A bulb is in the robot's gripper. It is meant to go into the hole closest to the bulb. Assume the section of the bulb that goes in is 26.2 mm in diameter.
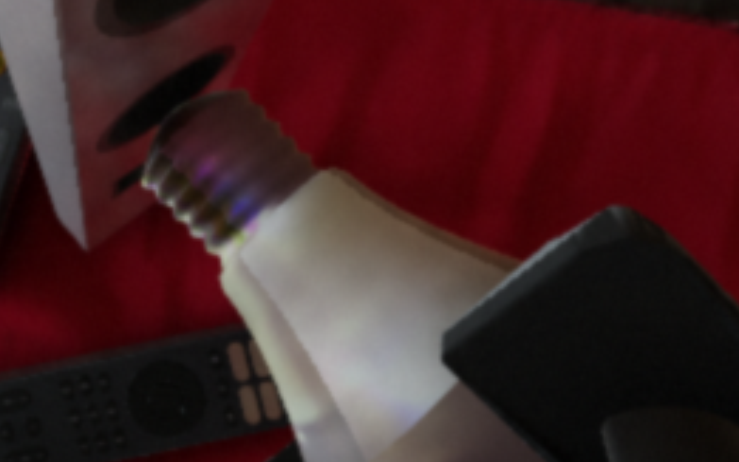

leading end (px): [175, 116]
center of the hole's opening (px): [168, 99]
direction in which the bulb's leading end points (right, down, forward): [-0.70, -0.72, 0.03]
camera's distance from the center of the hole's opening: 13.8 cm
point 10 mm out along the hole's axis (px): [200, 139]
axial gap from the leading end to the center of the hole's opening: 4.3 mm
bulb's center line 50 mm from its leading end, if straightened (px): [340, 319]
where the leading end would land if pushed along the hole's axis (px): [160, 98]
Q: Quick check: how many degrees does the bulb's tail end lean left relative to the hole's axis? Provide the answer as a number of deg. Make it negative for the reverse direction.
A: -5
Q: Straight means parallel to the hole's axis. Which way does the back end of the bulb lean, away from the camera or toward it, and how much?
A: Toward the camera, 7 degrees.
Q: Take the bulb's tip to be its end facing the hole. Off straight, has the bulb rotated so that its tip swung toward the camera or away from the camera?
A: Away from the camera
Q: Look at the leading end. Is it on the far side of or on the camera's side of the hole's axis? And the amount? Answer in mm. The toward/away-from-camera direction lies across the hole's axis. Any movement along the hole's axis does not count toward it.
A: Can't tell exactly from this view: probably between 12.0 mm to the camera's side and 0.0 mm. A closer look or another angle would help.
